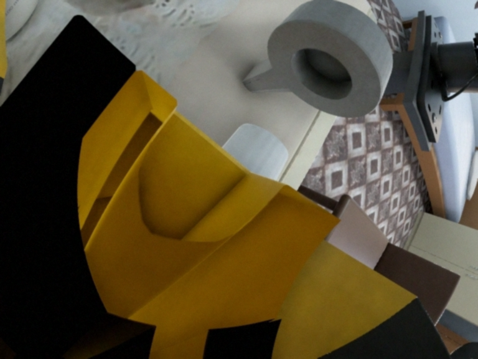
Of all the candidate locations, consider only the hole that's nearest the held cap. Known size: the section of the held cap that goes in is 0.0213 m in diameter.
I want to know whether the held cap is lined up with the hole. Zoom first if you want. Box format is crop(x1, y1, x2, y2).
crop(220, 20, 400, 200)
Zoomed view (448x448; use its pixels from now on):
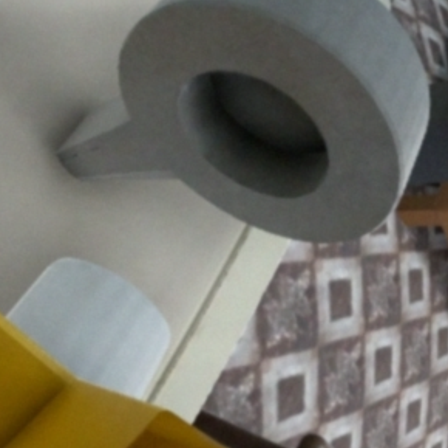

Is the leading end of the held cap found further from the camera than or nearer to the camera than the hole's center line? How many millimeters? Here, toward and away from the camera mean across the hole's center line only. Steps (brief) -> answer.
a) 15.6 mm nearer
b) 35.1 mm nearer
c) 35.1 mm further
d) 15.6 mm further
Leading end at (111, 301), hole at (250, 138)
Gap along the axis ≈ 25.4 mm
Pushed straight in, it lands at (198, 176)
Its miss has a component of 60.5 px further from the camera
Scale that way ≈ 3.88 px/mm
Offset = 60.5 / 3.88 = 15.6 mm
Answer: d

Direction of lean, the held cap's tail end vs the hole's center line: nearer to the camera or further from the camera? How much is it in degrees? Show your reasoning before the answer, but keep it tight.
If it were straight, the held cap would be seen about 74° from end-on
It's seen about 68° from end-on
Its tail end leans 74 - 68 = 6° nearer to the camera, so its leading end points further from the camera
Answer: nearer, 6°

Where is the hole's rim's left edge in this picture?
(179, 92)

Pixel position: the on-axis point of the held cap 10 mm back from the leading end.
(73, 358)

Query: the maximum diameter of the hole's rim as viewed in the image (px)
169 px

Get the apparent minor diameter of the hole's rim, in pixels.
101 px

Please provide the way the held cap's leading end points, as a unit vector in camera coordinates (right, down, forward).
[0.55, -0.82, 0.16]

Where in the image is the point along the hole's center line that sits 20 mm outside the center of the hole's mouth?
(177, 248)
